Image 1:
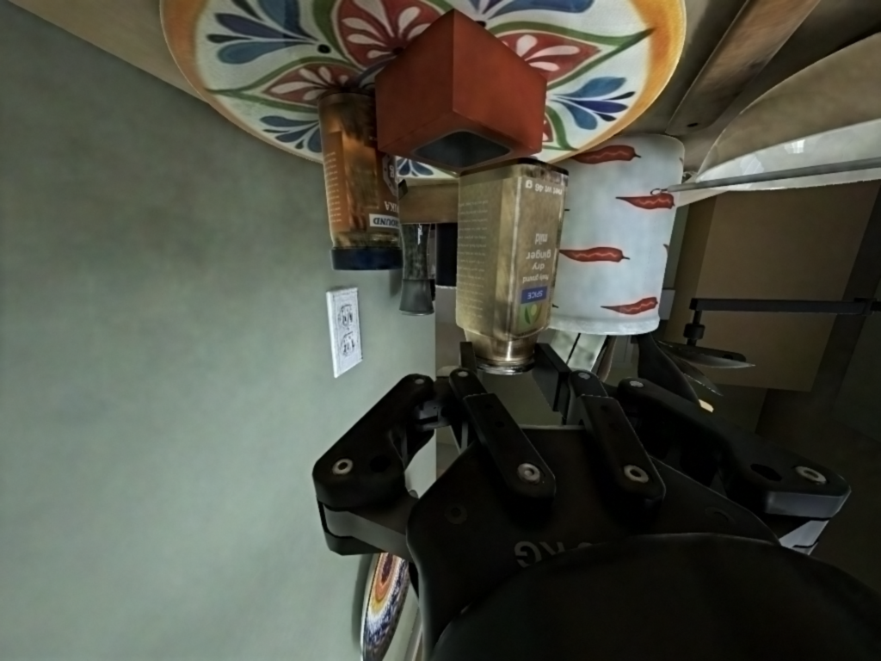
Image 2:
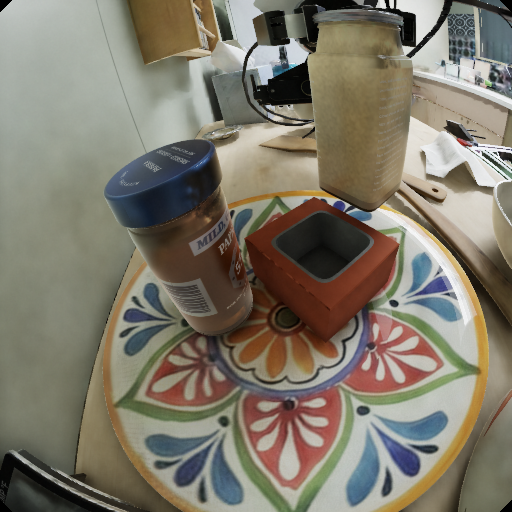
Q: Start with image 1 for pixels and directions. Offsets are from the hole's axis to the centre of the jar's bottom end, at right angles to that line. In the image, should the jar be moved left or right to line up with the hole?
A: Left
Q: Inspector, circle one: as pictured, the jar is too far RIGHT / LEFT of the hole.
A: Right
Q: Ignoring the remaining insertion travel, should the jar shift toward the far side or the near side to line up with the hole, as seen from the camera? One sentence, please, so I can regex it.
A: It should shift toward the far side.
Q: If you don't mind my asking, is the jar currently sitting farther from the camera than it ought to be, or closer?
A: closer
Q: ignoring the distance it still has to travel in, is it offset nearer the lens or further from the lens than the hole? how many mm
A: nearer the lens, 29 mm
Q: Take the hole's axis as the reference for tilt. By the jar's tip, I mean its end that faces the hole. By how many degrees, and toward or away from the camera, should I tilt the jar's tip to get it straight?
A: 3.7 degrees, away from the camera.
